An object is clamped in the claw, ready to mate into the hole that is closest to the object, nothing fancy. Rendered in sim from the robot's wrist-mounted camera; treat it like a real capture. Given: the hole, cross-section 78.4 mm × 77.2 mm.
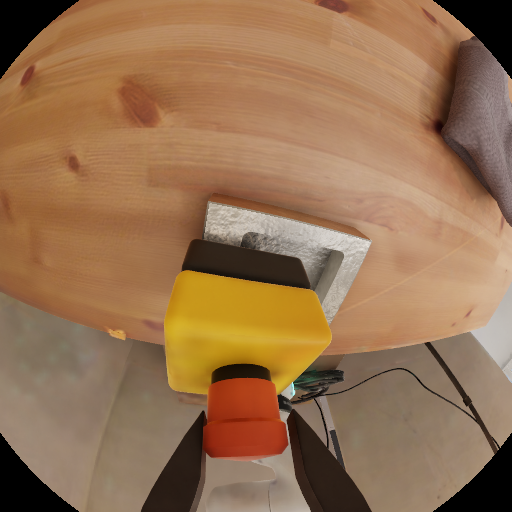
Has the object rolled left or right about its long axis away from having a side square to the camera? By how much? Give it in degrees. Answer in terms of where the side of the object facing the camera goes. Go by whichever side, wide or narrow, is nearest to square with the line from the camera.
Right, 12°
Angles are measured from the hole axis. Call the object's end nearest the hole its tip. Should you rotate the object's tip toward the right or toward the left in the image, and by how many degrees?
Toward the left, 2°
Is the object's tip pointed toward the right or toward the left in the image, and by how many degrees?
Toward the right, 2°
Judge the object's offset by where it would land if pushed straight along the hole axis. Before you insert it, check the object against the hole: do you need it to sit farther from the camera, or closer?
Farther
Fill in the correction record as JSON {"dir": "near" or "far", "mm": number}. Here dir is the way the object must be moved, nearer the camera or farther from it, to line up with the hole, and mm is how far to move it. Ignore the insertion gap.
{"dir": "far", "mm": 12}
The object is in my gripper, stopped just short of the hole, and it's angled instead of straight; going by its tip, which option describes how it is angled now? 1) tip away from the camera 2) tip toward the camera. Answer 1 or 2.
2
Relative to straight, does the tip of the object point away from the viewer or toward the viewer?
toward
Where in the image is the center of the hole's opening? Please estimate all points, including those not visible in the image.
(283, 287)
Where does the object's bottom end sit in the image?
(237, 287)
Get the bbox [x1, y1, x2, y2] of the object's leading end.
[185, 235, 302, 322]
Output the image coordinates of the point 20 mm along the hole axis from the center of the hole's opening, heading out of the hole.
(288, 304)
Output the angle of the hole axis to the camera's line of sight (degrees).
37°
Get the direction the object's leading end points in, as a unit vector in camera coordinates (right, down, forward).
[-0.06, -0.58, 0.81]
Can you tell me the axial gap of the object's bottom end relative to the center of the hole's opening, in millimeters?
7 mm
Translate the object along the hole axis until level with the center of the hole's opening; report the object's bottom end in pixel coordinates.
(237, 282)
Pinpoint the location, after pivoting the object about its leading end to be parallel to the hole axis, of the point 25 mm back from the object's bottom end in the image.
(237, 311)
